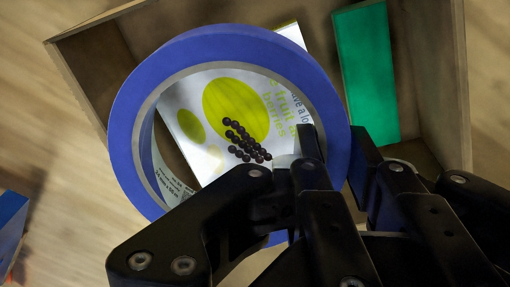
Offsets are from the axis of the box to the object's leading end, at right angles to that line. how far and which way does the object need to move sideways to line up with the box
22.8 mm right
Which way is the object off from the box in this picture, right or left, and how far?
Left, 22.8 mm
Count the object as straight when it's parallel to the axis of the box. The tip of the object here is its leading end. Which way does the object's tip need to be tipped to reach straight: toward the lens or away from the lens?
Toward the lens, by 4.1°.
